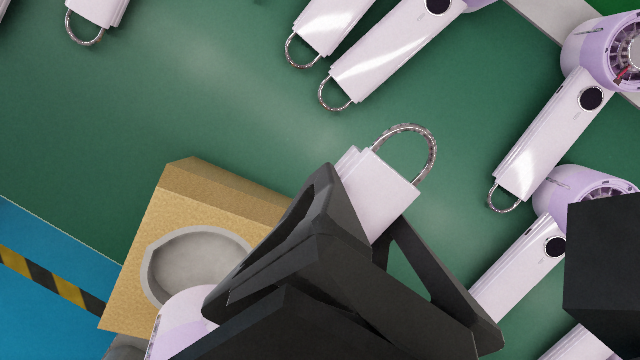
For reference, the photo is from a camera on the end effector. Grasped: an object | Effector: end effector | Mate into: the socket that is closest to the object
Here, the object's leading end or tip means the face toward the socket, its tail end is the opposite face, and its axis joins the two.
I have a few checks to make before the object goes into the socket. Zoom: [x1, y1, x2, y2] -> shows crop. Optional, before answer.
[110, 110, 360, 360]
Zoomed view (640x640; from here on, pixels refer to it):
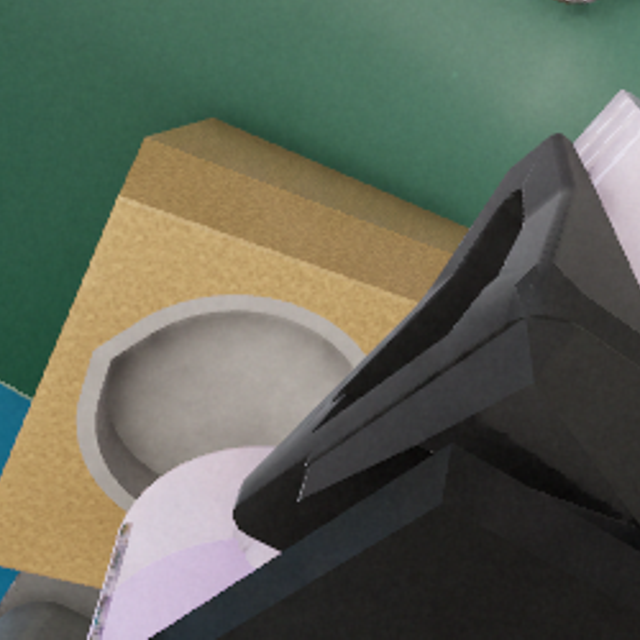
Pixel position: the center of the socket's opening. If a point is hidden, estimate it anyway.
(235, 424)
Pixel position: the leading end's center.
(258, 550)
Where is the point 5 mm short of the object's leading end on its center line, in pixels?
(256, 566)
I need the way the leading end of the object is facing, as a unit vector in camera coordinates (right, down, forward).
[-0.17, -0.40, 0.90]
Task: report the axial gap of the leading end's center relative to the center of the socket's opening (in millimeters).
34.8 mm
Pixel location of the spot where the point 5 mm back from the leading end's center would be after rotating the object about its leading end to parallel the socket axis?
(257, 565)
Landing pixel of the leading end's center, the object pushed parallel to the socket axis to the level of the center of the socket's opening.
(265, 456)
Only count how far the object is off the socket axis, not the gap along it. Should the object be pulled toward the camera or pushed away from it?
pulled
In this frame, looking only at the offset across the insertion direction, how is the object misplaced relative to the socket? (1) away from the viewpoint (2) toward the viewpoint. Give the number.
1
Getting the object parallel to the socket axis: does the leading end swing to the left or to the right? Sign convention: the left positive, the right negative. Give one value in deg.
1
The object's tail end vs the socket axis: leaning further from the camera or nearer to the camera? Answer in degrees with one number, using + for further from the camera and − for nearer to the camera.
1
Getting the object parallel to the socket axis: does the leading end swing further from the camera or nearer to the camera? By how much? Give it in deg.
Further, 1°
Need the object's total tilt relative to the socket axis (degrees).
2°
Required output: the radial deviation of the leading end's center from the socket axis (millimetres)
13.2 mm
